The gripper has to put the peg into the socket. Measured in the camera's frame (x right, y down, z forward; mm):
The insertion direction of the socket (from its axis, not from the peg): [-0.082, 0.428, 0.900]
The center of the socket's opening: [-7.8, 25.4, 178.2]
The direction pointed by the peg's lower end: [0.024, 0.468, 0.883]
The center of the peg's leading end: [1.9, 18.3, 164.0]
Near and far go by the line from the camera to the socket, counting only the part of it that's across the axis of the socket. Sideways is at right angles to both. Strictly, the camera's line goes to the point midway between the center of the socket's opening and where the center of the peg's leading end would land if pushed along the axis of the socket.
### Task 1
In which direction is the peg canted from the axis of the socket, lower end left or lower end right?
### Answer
Right

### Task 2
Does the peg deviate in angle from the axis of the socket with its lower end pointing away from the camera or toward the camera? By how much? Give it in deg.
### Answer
1° toward

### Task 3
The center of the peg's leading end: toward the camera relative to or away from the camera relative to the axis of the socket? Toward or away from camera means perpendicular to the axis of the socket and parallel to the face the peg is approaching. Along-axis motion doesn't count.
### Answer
Away

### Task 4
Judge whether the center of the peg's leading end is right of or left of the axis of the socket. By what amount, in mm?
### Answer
8.2 mm right
